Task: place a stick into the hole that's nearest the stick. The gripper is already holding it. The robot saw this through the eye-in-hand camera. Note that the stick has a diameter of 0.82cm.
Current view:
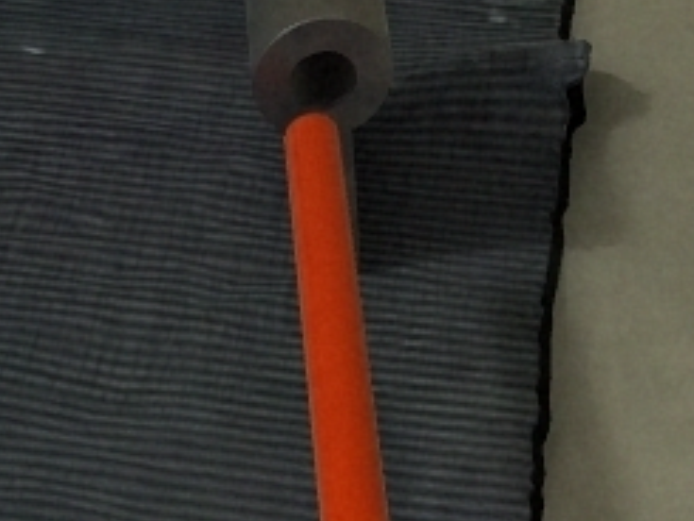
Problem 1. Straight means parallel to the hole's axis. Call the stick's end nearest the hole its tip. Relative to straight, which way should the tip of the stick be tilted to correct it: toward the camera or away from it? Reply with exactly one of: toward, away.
toward
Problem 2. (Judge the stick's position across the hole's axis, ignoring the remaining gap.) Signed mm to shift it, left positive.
-2.6 mm
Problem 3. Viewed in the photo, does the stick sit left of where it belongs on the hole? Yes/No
Yes
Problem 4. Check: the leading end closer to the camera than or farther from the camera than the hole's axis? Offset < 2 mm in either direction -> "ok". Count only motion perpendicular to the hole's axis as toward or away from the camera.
ok
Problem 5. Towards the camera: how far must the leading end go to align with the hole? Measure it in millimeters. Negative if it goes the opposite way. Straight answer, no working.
0.5
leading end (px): x=311, y=135
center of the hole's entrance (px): x=322, y=81
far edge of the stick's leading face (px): x=314, y=158
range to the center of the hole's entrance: 27.8 cm
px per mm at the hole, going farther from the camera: 5.6
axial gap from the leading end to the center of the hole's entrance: 11.6 mm
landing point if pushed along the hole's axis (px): x=306, y=87
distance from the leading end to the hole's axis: 2.6 mm
